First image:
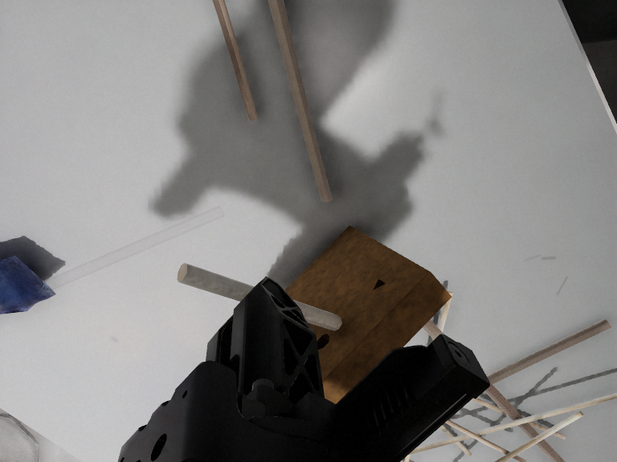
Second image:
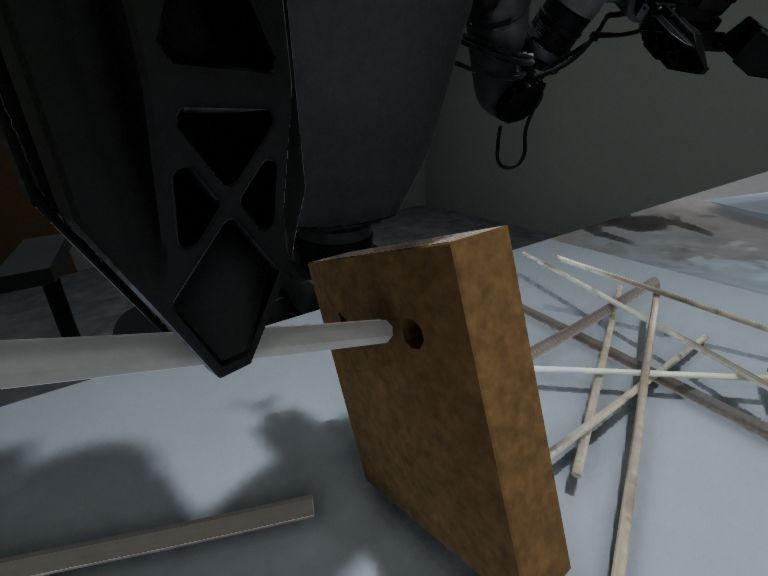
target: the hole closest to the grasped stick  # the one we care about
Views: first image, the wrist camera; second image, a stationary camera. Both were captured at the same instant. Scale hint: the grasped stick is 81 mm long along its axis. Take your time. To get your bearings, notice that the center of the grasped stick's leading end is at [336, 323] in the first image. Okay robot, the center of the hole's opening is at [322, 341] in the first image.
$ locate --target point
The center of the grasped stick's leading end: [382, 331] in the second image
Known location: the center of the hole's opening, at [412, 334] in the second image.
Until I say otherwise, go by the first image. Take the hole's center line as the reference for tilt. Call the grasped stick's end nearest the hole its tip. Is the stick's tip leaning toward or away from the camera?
It's leaning away from the camera.
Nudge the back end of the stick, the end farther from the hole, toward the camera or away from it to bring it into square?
Away from it
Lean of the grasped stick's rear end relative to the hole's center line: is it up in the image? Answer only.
no
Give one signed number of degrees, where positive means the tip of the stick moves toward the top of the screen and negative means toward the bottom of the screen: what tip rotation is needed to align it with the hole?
-18
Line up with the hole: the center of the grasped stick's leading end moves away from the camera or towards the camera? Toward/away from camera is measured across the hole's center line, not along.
away
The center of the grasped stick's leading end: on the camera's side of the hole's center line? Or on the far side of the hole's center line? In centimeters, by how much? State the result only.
camera's side, 0.09 cm
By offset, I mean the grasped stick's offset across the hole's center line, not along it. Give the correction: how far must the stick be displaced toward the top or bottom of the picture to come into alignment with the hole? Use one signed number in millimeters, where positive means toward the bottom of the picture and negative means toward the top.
+10.2 mm
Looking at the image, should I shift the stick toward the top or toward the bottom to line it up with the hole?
Shift it toward the bottom of the image.
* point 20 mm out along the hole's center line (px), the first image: [293, 314]
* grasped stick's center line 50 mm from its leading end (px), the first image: [250, 295]
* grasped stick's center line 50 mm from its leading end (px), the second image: [185, 347]
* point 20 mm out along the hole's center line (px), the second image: [341, 366]
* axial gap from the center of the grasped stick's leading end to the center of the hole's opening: 0.19 cm
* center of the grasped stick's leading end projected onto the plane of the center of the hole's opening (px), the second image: [388, 329]
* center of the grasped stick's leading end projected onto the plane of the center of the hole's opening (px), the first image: [338, 325]
